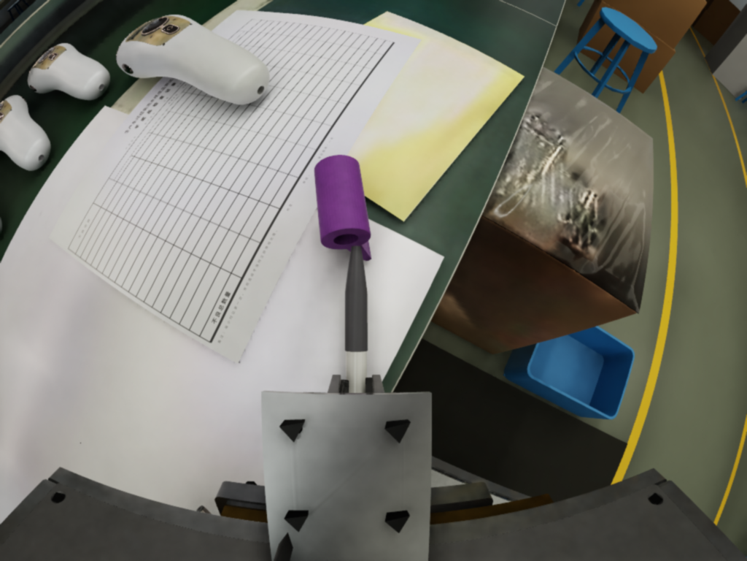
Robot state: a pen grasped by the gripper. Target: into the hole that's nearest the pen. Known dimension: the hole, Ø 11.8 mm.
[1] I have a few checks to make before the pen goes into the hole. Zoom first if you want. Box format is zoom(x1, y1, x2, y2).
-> zoom(300, 220, 410, 330)
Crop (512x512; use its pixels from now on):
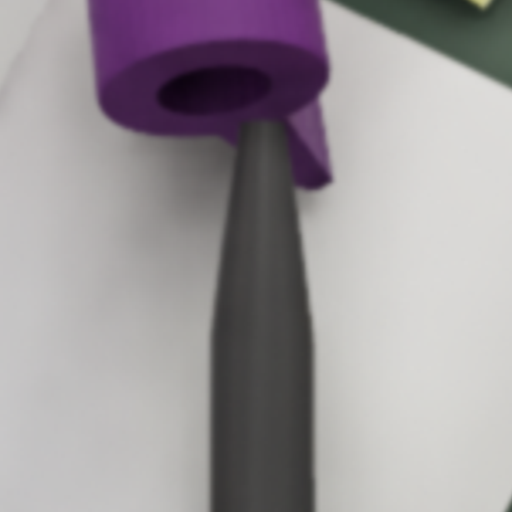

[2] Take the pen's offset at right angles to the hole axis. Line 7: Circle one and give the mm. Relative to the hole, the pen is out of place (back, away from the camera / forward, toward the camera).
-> Back, away from the camera, 2.2 mm

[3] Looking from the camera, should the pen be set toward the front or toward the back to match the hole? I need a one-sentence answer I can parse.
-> It should be set toward the front.

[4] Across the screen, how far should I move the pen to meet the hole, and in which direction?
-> 4.4 mm to the left

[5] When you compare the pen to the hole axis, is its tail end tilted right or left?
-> left

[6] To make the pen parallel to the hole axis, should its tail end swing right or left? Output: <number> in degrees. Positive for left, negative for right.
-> -8.2

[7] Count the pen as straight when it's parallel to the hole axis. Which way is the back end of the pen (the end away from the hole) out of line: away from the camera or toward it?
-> Away from the camera

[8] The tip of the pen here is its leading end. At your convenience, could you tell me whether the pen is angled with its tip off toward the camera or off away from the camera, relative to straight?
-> Toward
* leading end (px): [262, 121]
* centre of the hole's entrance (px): [214, 91]
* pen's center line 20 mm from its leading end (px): [261, 317]
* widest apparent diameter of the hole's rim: 117 px
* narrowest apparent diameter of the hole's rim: 47 px
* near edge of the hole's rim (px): [210, 66]
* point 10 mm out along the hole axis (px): [226, 182]
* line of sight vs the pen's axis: 79.5 degrees
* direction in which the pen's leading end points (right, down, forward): [0.00, -1.00, 0.08]
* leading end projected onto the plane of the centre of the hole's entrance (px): [258, 93]
